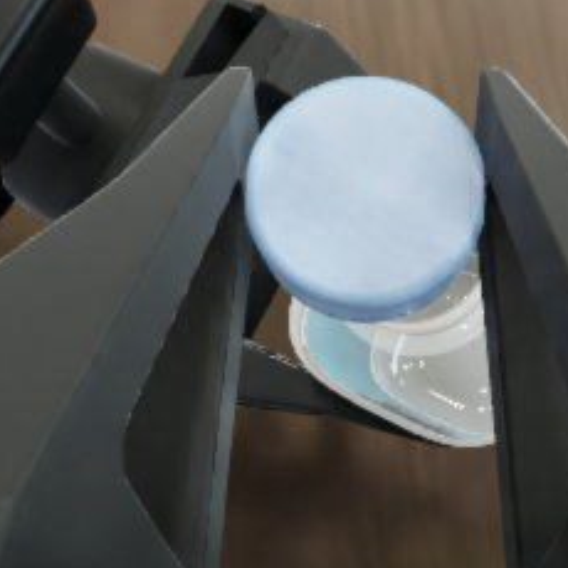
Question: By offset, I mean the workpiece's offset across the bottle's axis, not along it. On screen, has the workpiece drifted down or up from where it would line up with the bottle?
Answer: Up
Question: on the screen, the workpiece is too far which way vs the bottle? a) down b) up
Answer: b
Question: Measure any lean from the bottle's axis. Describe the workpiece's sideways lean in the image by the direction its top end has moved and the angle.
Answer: Right, 9°
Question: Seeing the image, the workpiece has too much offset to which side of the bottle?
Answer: The left
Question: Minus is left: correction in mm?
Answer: 4 mm
